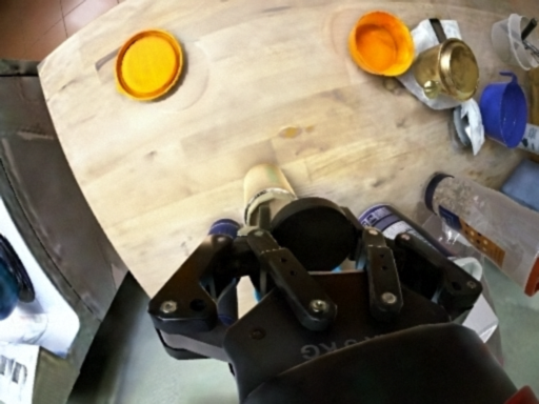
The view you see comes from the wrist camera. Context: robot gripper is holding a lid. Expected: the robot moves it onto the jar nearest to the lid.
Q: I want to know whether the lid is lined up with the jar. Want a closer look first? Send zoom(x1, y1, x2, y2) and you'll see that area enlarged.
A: zoom(210, 130, 370, 290)
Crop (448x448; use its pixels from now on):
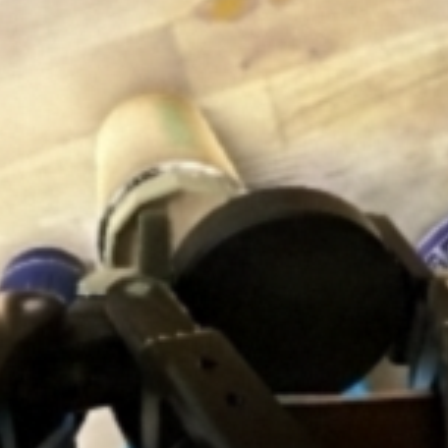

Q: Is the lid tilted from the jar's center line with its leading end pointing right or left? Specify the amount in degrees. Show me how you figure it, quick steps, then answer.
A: Leading end at (279, 290)
10 mm back along its center line: (286, 315)
If it were straight, that would be at (290, 314)
The difference has a component of 3.6 px left
At about 4.83 px/mm, that's 3.6 / 4.83 = 0.7 mm
Its back end leans asin(0.7 / 10) = 4° that way, so its leading end points right
So: right, 4°

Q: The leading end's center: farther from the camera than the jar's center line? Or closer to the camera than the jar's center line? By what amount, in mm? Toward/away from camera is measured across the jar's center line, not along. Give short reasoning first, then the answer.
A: Leading end at (279, 290), jar at (185, 259)
Gap along the axis ≈ 38.3 mm
Pushed straight on, it lands at (244, 217)
Its miss has a component of 18.8 px closer to the camera
Scale that way ≈ 3.26 px/mm
Offset = 18.8 / 3.26 = 5.8 mm
So: closer, 5.8 mm

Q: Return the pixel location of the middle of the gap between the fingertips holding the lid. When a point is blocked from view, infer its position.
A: (260, 244)

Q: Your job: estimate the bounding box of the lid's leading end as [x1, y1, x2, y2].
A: [164, 184, 388, 379]

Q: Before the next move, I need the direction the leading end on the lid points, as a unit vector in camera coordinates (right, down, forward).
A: [-0.02, -0.40, 0.92]
